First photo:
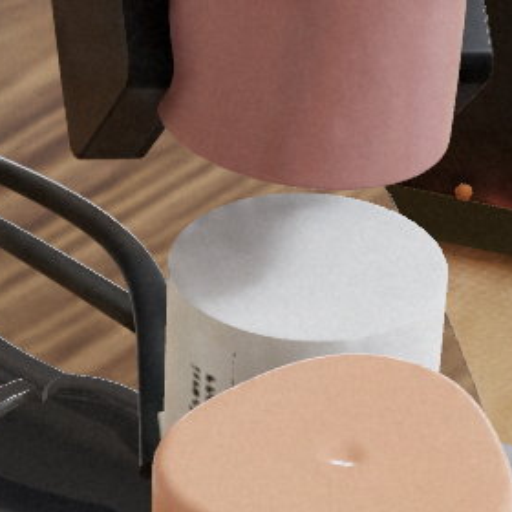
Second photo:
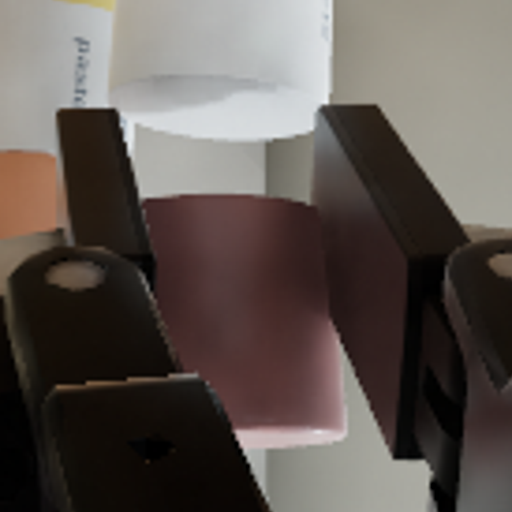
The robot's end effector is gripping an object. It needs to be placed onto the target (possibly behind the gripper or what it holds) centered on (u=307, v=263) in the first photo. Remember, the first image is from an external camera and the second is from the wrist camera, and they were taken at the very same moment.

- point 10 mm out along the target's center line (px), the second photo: [211, 190]
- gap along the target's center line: 14.3 mm
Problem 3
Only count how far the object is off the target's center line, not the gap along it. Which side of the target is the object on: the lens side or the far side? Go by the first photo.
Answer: the far side
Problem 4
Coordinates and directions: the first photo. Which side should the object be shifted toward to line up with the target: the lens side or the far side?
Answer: the lens side
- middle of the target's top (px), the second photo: [215, 109]
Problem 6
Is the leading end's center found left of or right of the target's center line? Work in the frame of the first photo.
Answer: left
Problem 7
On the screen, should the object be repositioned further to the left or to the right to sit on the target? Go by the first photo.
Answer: It should be repositioned further to the right.
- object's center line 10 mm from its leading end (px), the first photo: [317, 23]
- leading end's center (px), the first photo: [302, 120]
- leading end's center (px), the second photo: [208, 220]
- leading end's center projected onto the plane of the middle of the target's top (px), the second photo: [215, 103]
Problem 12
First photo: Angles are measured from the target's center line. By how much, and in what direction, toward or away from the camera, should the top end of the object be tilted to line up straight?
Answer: 2.5° toward the camera
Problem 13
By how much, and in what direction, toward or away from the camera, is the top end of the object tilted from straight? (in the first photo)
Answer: 2.5° away from the camera
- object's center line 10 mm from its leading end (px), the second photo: [212, 307]
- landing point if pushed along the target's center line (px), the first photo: [295, 250]
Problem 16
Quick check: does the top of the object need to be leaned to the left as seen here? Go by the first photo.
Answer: Yes.
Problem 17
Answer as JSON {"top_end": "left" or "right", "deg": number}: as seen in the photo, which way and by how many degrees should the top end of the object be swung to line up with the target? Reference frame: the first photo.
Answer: {"top_end": "left", "deg": 5.3}
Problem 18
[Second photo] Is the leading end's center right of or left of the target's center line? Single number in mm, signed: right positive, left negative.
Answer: -0.1
